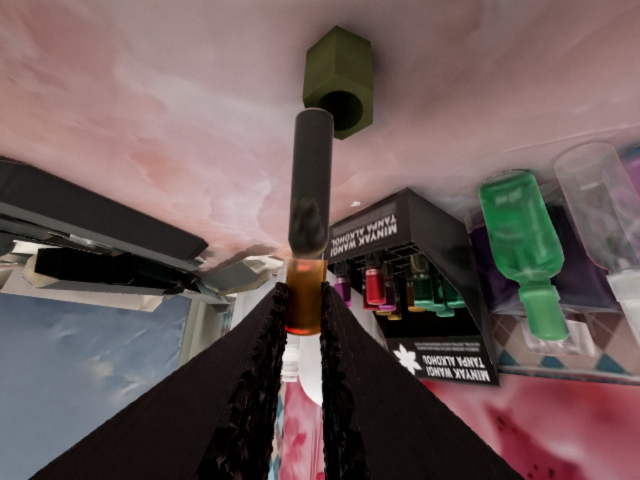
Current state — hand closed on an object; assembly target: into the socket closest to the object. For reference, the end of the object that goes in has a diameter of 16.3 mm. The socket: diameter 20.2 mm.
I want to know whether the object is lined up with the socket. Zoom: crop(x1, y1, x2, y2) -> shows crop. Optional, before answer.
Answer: crop(180, 10, 450, 280)
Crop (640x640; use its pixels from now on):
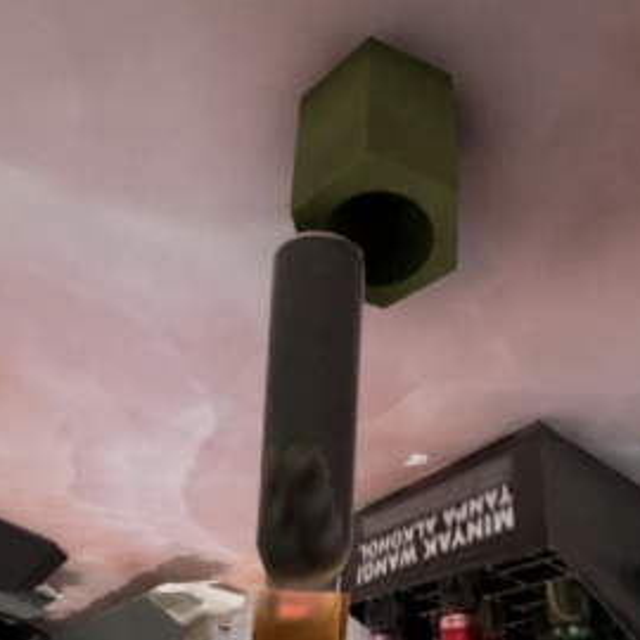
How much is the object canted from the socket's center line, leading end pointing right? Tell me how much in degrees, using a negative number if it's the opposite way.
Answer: 1
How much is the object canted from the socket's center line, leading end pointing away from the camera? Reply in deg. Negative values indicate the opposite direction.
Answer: -19
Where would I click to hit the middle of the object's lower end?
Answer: [319, 256]
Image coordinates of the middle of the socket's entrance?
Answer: [377, 242]
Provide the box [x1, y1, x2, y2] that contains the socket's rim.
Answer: [320, 190, 433, 286]
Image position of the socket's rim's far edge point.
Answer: [373, 286]
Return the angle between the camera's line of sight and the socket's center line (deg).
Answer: 41 degrees
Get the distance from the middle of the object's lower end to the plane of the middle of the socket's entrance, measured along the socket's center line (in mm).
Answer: 5 mm
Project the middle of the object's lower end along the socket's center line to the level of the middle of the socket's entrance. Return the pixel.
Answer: [320, 237]
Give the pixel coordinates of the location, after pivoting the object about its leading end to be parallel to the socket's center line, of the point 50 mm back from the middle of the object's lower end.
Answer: [303, 510]
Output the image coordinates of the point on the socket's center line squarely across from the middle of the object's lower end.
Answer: [376, 262]
